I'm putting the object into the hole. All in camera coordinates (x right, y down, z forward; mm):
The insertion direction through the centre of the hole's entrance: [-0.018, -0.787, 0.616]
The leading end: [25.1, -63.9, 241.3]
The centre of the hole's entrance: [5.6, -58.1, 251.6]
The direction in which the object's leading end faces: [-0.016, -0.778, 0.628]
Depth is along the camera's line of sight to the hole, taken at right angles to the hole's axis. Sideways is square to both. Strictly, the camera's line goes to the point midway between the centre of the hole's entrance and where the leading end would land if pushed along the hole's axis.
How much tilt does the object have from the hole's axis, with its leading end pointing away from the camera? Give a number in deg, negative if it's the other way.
1

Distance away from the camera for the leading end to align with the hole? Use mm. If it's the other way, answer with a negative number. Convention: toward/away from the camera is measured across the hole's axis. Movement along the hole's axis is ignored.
9.3

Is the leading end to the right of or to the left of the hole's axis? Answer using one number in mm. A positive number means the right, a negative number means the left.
20.7

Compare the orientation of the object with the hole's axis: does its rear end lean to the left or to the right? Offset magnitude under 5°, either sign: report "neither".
neither
